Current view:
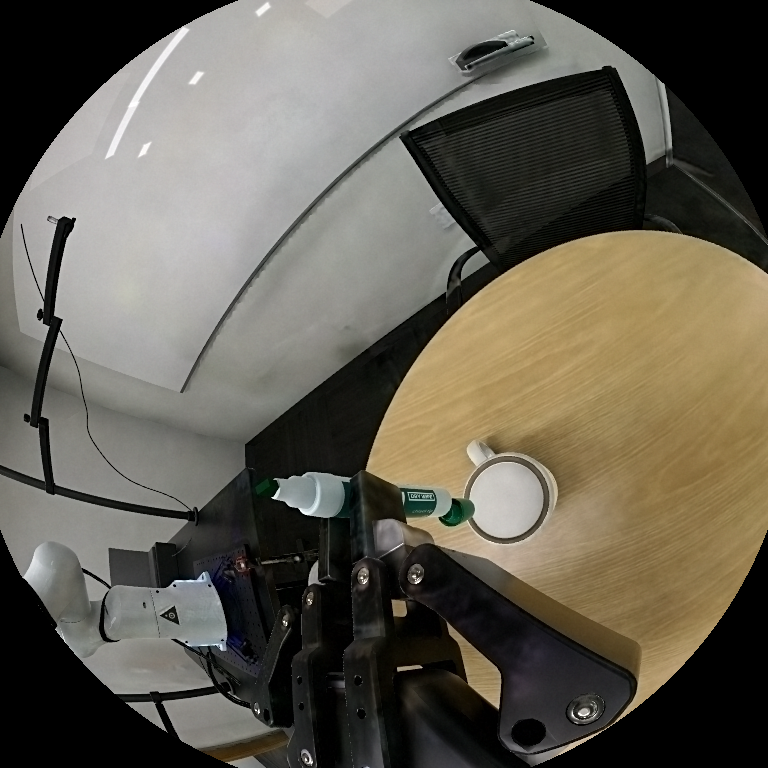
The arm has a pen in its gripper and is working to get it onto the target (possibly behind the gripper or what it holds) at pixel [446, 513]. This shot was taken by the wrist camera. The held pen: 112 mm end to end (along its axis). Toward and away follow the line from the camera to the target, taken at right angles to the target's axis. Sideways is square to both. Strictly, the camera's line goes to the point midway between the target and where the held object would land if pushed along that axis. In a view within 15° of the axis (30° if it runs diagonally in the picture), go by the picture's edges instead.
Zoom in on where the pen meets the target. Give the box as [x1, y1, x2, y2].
[390, 450, 490, 550]
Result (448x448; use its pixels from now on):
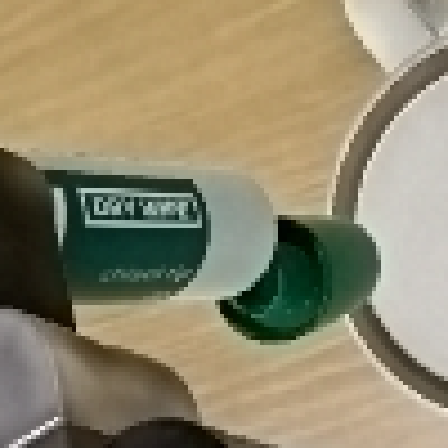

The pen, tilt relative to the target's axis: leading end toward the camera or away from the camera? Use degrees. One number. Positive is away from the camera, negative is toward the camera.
-1

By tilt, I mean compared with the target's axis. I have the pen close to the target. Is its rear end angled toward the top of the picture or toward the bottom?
Top

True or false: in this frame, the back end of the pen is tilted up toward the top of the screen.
True

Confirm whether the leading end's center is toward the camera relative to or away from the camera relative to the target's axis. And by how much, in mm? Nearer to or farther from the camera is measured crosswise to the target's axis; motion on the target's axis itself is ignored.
1.4 mm away
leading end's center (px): [218, 232]
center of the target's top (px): [253, 284]
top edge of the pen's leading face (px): [210, 167]
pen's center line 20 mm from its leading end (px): [137, 231]
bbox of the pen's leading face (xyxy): [161, 166, 278, 298]
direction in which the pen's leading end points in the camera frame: [0.65, 0.34, 0.68]
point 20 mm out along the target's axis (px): [180, 299]
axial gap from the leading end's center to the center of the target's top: 5.1 mm
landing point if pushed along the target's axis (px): [236, 230]
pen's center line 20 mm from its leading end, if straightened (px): [140, 241]
